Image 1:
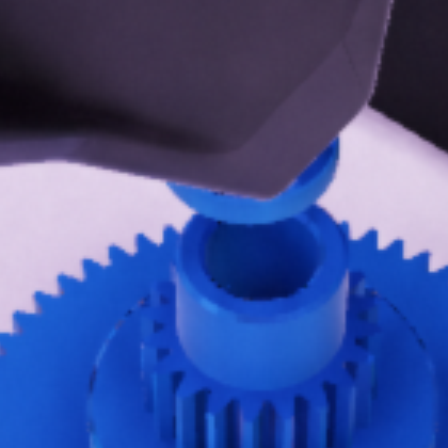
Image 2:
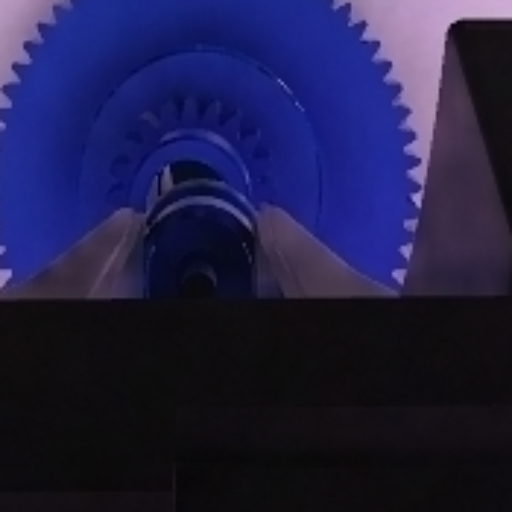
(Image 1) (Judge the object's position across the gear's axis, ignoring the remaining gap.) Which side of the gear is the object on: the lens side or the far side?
the lens side
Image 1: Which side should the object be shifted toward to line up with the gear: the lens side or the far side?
the far side
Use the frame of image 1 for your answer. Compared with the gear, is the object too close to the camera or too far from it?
Too close
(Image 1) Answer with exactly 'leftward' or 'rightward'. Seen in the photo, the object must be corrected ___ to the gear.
rightward
